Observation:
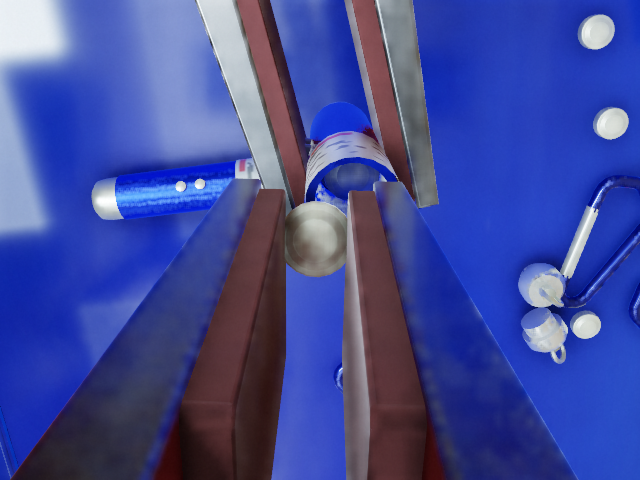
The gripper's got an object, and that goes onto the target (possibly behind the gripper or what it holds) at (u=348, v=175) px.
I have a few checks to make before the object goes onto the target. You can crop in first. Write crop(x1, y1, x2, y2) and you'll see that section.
crop(200, 80, 430, 310)
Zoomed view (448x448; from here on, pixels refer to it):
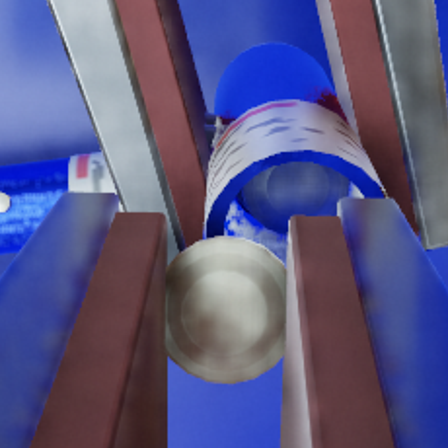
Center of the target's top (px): (288, 186)
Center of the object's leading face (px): (226, 306)
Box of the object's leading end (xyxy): [155, 235, 298, 377]
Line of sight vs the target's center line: 14°
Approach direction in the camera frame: [0.02, -0.34, 0.94]

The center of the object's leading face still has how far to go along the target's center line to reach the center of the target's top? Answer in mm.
Hard to tell when looking along the axis: roughly 16 to 27 mm. A look from the side would settle it.
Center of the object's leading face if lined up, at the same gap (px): (298, 275)
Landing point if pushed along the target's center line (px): (233, 211)

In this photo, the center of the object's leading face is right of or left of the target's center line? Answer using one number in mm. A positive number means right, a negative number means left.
-4.5

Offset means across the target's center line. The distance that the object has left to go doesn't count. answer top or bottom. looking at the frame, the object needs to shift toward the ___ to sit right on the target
top

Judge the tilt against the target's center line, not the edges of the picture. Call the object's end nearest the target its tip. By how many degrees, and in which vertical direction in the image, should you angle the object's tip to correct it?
14° up

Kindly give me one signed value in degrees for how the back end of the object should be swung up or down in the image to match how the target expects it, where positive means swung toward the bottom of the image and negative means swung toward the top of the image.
+14°
